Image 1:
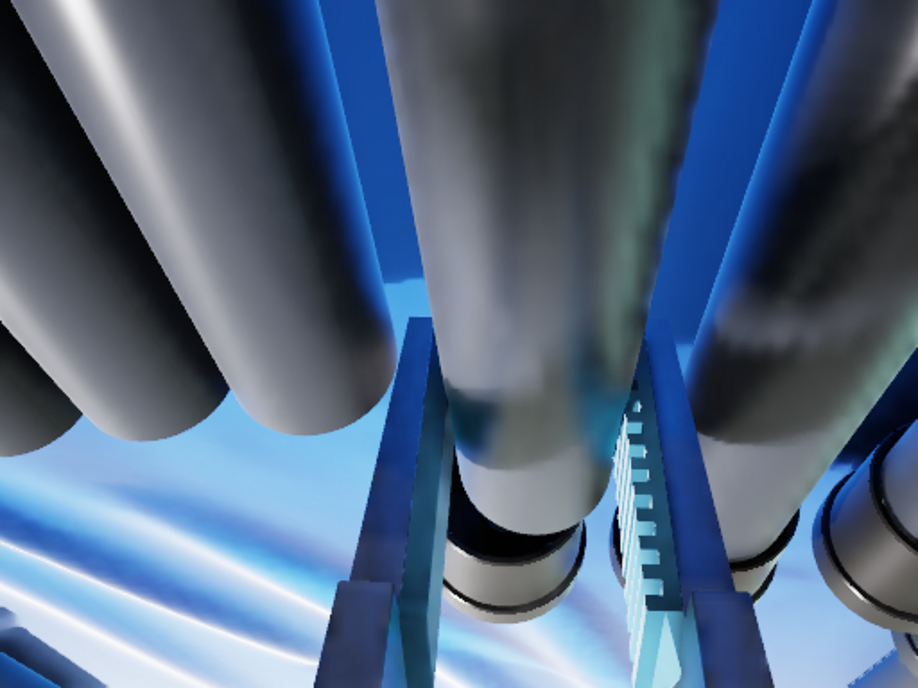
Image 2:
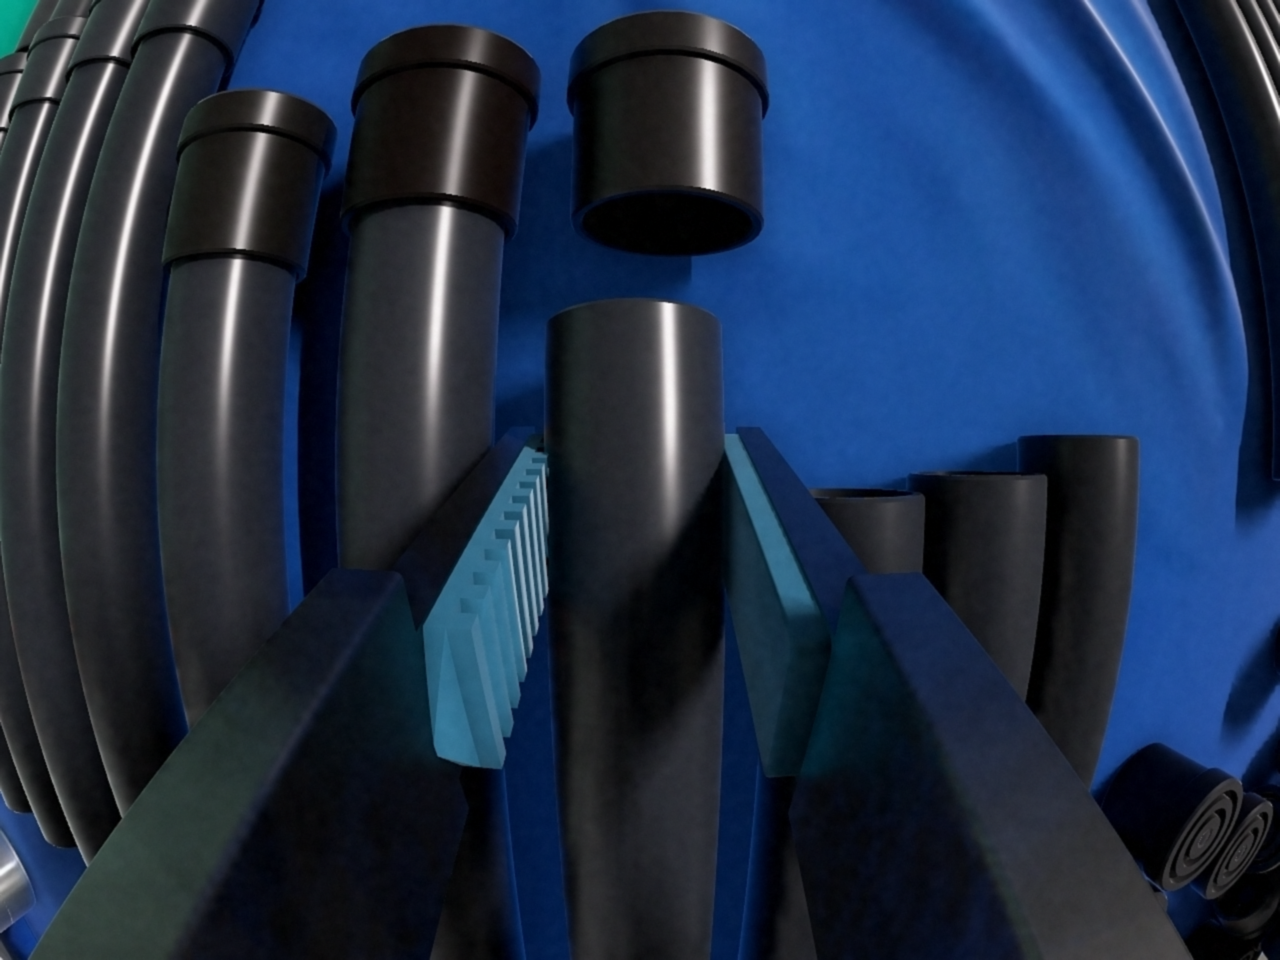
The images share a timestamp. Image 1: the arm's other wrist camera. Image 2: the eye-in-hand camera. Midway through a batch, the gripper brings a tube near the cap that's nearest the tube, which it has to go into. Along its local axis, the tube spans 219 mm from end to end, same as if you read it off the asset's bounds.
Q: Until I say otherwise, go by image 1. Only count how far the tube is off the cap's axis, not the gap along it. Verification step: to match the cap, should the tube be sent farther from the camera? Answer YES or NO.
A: YES
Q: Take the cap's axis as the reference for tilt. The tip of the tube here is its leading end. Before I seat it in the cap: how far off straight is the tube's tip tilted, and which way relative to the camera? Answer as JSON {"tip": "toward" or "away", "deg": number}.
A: {"tip": "away", "deg": 4}
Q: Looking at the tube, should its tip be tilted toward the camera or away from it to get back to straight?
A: toward
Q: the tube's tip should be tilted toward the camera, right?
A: yes
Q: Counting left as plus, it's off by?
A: -5 mm
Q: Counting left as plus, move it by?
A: 5 mm
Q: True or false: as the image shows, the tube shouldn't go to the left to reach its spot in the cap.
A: False
